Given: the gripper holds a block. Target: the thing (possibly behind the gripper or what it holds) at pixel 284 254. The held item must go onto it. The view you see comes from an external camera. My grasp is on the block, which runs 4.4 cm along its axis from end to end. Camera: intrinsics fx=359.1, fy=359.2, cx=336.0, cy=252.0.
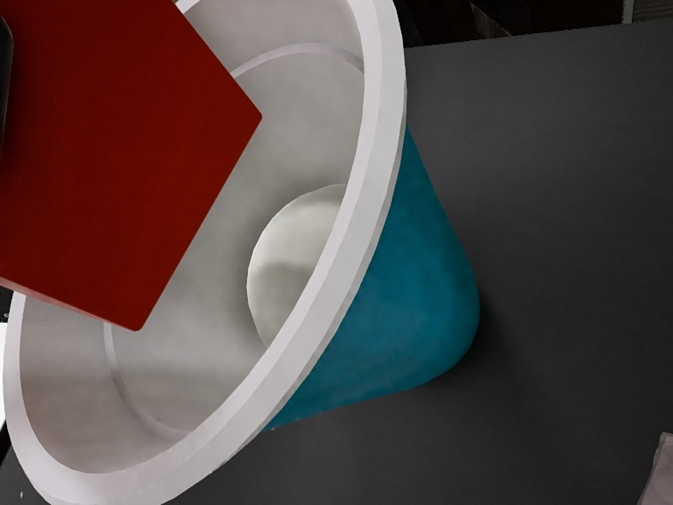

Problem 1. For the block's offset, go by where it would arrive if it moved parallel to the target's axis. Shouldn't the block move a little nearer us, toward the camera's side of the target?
Yes
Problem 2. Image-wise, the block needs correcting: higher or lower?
Higher
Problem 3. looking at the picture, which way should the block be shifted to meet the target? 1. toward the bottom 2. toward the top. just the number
2
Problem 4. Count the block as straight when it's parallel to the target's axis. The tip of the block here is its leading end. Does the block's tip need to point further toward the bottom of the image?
No
